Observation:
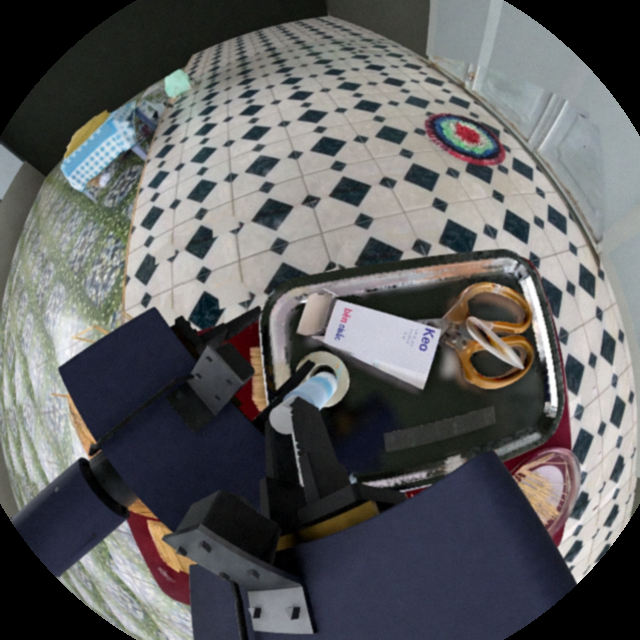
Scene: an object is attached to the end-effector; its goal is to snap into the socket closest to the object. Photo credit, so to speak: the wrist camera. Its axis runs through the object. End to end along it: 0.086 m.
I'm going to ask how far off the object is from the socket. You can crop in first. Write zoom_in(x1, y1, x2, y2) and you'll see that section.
zoom_in(260, 330, 360, 430)
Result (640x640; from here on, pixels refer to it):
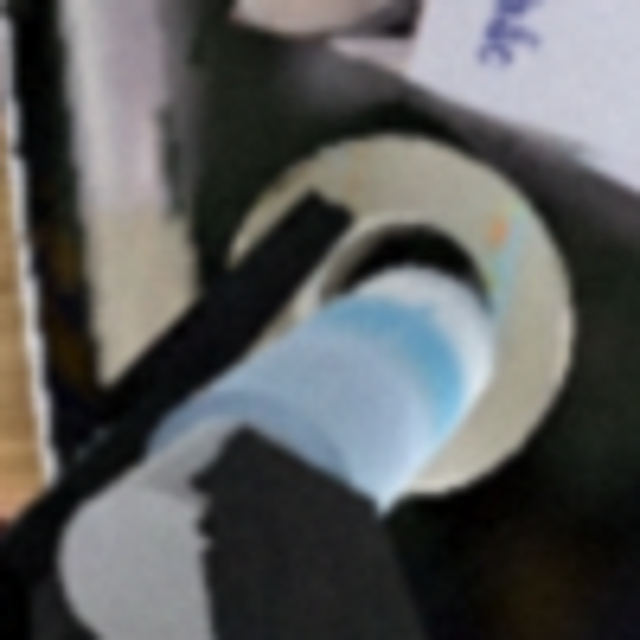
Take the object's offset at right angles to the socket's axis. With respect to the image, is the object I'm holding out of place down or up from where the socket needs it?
down
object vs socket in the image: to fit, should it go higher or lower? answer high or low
high
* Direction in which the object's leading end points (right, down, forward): [0.27, 0.00, 0.96]
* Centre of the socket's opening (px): [392, 315]
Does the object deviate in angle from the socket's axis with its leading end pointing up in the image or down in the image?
Up
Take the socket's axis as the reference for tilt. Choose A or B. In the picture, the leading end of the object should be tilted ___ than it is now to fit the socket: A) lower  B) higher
A
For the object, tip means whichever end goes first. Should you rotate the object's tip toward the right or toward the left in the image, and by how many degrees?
Toward the left, 8°
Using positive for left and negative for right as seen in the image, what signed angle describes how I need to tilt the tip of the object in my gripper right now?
8°
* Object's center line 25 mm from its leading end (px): [361, 394]
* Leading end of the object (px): [415, 344]
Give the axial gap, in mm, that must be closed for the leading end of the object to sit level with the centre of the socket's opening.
Unclear when looking along the axis: roughly 2 to 26 mm. A look from the side would help.
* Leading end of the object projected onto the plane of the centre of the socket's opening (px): [420, 343]
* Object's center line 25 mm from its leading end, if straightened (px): [391, 348]
